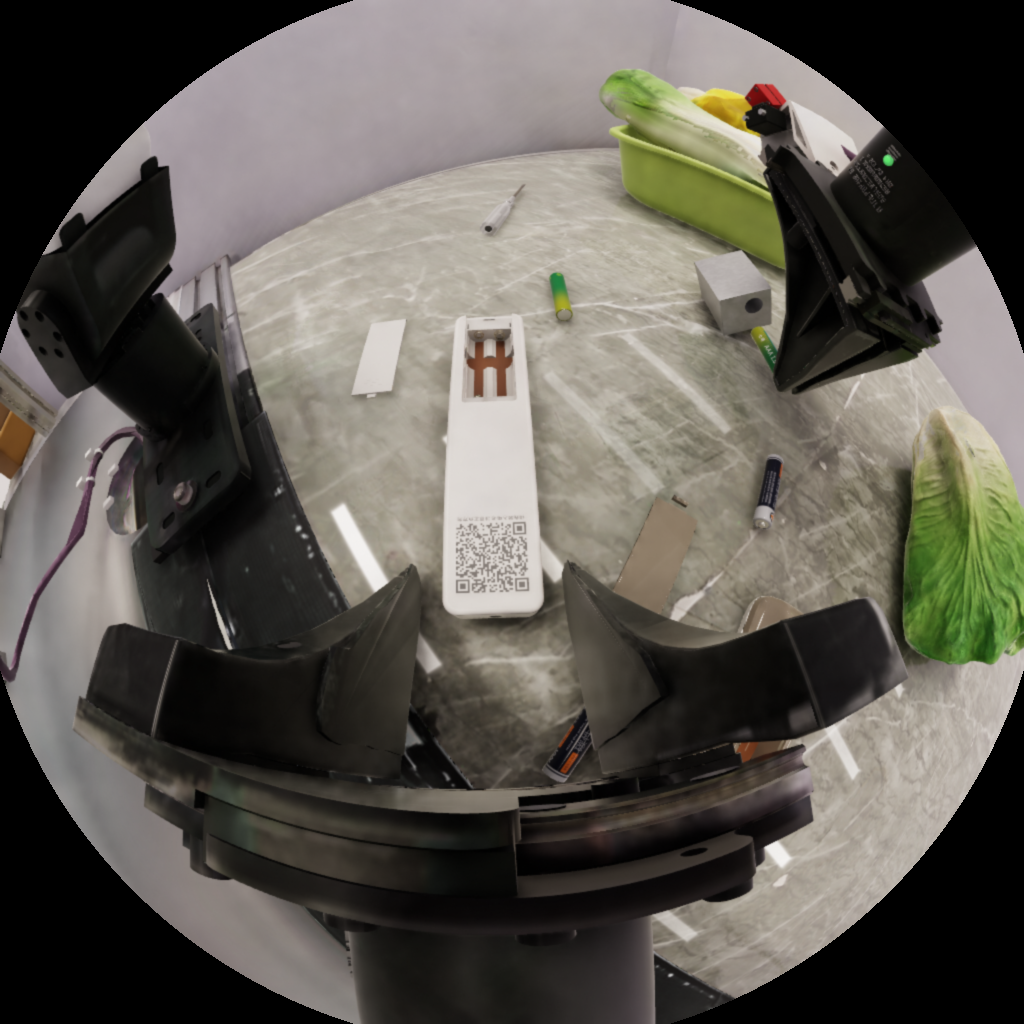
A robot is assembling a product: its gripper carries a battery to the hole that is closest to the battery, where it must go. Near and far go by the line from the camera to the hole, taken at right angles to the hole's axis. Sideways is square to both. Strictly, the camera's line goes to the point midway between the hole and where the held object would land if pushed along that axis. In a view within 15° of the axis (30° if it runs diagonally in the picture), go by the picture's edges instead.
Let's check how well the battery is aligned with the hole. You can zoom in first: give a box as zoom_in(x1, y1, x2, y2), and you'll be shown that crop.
zoom_in(690, 280, 790, 380)
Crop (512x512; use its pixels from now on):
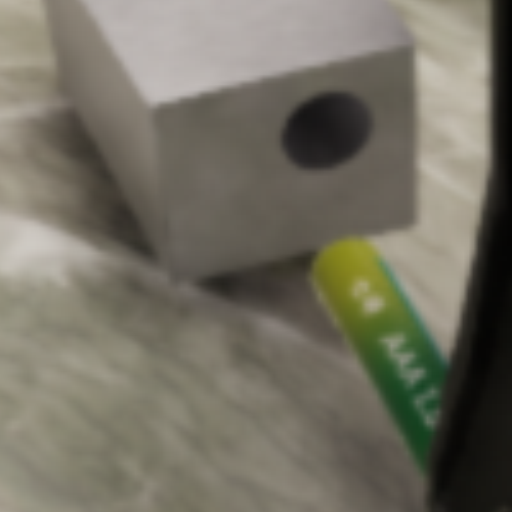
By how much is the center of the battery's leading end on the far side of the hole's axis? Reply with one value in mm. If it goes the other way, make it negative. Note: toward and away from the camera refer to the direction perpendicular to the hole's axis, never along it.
+2.2
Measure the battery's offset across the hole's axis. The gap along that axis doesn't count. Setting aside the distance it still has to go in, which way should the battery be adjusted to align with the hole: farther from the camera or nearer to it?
Nearer
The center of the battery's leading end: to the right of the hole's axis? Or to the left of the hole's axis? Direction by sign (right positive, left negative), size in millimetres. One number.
-7.7
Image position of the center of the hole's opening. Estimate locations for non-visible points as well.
(327, 131)
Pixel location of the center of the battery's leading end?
(344, 265)
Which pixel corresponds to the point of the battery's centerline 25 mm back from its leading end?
(430, 410)
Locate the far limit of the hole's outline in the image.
(345, 161)
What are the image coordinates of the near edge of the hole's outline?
(307, 99)
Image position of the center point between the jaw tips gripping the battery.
(462, 447)
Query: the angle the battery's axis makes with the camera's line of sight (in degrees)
51 degrees
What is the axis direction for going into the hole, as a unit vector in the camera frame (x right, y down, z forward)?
[-0.03, -0.93, 0.36]
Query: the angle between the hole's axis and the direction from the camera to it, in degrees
48 degrees
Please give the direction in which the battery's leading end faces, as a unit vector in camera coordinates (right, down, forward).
[-0.05, -0.92, 0.38]
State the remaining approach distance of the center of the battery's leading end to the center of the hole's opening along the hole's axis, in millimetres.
18.5 mm
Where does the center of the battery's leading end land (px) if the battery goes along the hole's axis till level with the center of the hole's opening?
(286, 168)
